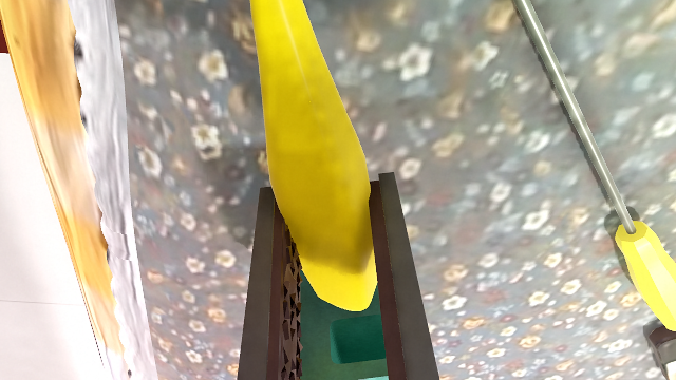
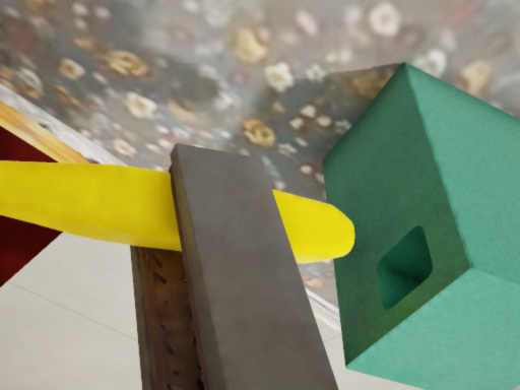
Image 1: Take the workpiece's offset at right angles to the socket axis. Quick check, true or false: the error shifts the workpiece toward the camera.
False
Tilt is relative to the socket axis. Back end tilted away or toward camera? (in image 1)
toward
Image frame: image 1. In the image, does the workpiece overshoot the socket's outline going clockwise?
Yes.
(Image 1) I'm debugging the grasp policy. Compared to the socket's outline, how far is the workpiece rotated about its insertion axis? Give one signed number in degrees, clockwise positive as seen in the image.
26°
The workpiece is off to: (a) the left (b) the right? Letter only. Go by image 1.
a
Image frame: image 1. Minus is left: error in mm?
-0.8 mm
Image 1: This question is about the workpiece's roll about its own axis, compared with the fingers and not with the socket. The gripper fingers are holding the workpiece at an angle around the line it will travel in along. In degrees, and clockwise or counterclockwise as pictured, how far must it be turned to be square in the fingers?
24 degrees, counterclockwise
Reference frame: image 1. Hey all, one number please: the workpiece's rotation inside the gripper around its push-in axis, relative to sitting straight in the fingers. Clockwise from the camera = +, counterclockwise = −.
24°
